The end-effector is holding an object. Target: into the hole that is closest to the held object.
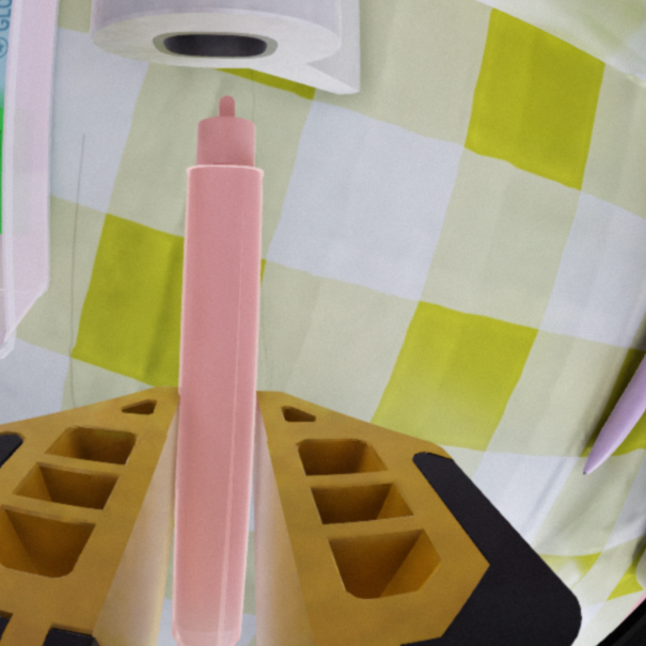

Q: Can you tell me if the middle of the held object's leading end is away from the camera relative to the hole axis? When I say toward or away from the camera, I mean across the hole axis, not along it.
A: yes
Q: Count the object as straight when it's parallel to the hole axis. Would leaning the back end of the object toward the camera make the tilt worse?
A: Yes
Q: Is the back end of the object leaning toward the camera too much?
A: Yes
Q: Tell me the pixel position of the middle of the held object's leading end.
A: (227, 95)
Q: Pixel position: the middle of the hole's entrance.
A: (215, 46)
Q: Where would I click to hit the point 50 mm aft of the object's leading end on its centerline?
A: (218, 355)
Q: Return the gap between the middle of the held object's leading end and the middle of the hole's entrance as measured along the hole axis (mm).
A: 9.0 mm
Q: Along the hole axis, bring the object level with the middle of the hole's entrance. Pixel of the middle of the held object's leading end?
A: (228, 51)
